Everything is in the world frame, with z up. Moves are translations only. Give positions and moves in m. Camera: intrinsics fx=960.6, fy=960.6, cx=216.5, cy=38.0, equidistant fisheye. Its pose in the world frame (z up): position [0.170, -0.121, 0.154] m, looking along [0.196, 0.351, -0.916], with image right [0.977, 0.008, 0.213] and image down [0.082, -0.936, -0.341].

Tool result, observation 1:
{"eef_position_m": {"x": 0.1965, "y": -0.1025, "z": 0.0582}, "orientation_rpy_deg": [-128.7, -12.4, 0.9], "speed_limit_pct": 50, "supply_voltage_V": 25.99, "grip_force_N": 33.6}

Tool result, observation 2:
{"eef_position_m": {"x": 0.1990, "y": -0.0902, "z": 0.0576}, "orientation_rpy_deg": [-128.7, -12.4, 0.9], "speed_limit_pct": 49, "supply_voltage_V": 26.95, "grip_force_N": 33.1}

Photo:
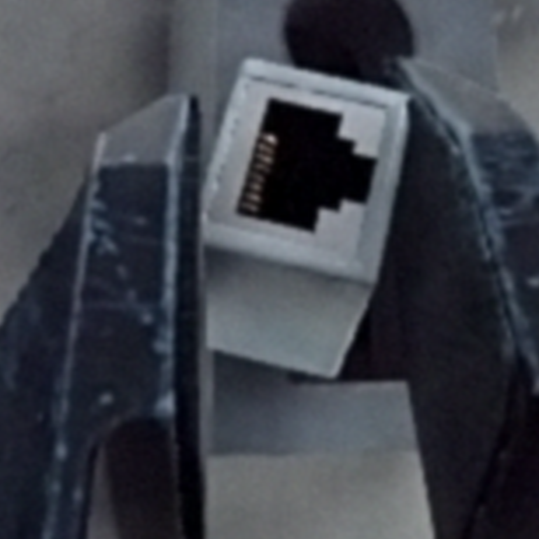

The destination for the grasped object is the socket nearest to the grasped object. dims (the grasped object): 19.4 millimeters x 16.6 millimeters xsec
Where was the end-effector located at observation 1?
{"x": 0.1965, "y": -0.1025, "z": 0.0582}
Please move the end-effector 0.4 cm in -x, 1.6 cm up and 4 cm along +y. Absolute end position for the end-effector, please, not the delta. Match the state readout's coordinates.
{"x": 0.1950, "y": -0.0502, "z": 0.0736}
